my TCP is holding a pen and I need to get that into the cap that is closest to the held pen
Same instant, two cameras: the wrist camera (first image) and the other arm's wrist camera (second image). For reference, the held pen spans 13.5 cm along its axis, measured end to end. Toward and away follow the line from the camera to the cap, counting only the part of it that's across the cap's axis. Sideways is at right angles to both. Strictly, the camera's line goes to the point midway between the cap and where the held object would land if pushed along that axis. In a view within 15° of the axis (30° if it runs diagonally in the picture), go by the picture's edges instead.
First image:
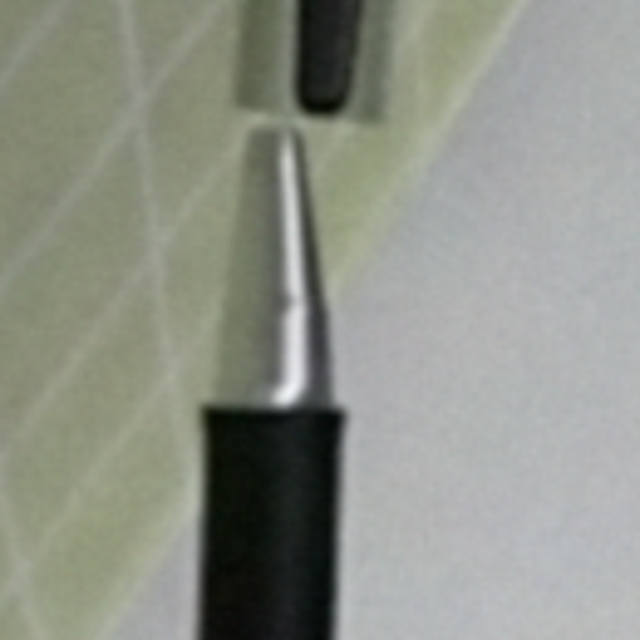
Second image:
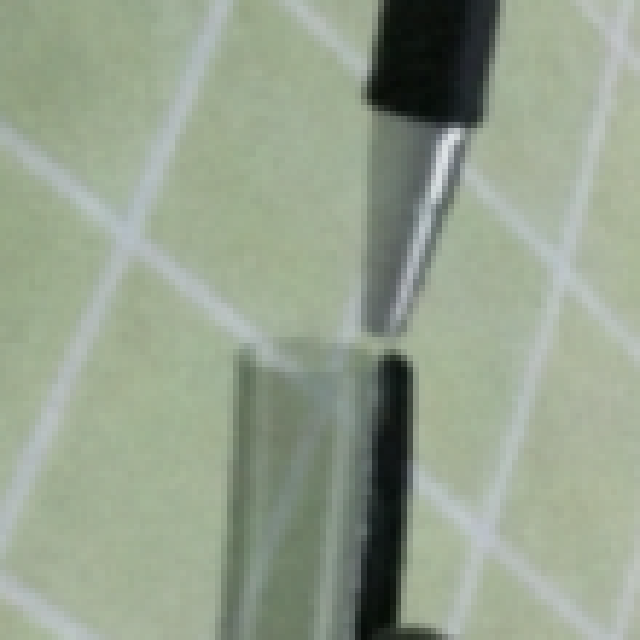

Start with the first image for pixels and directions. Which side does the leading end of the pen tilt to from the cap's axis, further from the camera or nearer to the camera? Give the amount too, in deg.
further, 6°

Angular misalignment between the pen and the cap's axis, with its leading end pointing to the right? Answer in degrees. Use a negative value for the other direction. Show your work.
Leading end at (274,128)
20 mm back along its center line: (271,487)
If it were straight, that would be at (235,479)
The difference has a component of 37.0 px to the right
At about 17.38 px/mm, that's 37.0 / 17.38 = 2.1 mm
Its back end leans asin(2.1 / 20) = 6° that way, so its leading end points to the left
Answer: -6

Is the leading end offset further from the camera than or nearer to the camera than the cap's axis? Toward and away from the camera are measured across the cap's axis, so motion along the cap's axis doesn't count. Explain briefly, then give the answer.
The first image: leading end at (274,128), cap at (308,117)
The second image: leading end at (380,332), cap at (306,355)
Let g be the gap along the axis, d the offset away from the first image's camera, and s the offset to the right in the first image
s ≈ -1.9 mm
In the first image it looks 0.8 mm out along the axis: 1.0 g - 0.01 d = 0.8
In the second image it looks 5.1 mm across the axis (right is positive): -0.88 d + 0.47 s = 5.1
Solving: g = 0.7 mm, d = -6.8 mm
Answer: nearer

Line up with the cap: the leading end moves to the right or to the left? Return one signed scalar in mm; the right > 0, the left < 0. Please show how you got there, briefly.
Leading end at (274,128), cap at (308,117)
Gap along the axis ≈ 0.7 mm
Pushed straight in, it lands at (275,114)
Its miss has a component of 33.0 px to the left
Scale that way ≈ 17.18 px/mm
Offset = 33.0 / 17.18 = 1.9 mm
Answer: 1.9

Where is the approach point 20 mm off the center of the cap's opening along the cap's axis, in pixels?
(271,451)

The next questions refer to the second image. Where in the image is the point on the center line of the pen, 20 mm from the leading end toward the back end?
(434,45)

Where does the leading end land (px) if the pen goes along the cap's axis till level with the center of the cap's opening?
(379,343)
